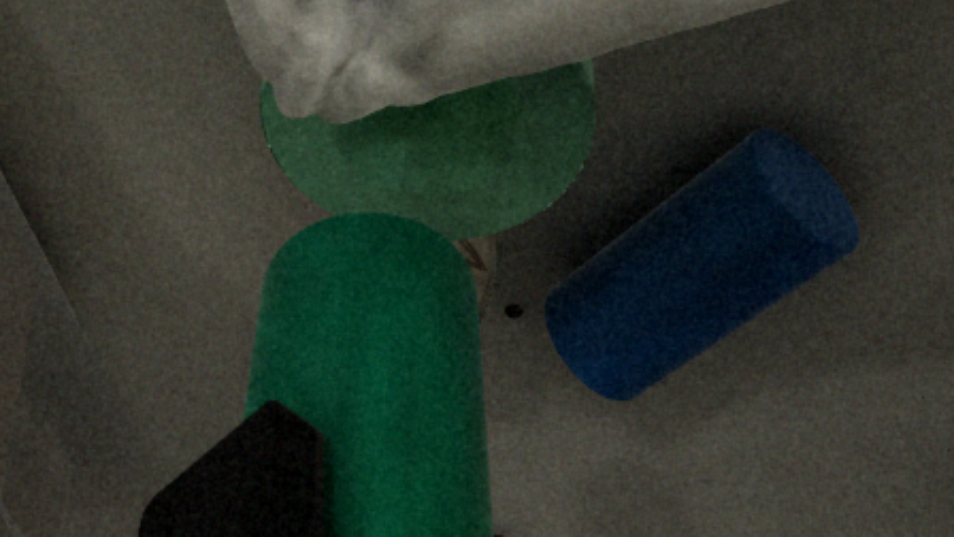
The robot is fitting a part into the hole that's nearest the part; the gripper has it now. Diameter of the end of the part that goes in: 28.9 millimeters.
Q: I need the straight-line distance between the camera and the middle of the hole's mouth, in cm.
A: 20.1 cm
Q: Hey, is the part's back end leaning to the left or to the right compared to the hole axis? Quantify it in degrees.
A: right, 3.8°
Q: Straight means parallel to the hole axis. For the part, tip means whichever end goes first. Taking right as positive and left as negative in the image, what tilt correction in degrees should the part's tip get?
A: 3.8°
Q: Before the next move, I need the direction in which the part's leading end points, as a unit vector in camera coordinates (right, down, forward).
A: [0.04, -0.51, 0.86]
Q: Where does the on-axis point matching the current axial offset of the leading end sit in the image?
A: (408, 288)
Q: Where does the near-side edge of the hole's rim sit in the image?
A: (434, 44)
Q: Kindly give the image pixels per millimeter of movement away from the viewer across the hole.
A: 5.0
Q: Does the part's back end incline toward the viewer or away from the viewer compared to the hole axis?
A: toward
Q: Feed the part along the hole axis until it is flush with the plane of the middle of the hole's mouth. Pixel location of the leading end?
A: (391, 131)
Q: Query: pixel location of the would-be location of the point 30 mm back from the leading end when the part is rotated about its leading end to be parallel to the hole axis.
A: (344, 487)
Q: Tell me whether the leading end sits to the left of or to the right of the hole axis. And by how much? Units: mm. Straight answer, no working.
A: left, 5.0 mm
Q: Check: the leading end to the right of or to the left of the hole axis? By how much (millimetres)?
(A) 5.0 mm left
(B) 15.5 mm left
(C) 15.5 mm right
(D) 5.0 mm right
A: A
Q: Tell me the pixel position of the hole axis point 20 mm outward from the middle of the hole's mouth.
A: (415, 213)
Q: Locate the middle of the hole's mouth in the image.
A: (425, 123)
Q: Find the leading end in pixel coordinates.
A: (369, 296)
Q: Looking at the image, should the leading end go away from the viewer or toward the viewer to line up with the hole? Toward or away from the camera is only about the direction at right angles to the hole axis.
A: toward
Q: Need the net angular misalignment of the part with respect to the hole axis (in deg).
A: 8.0°
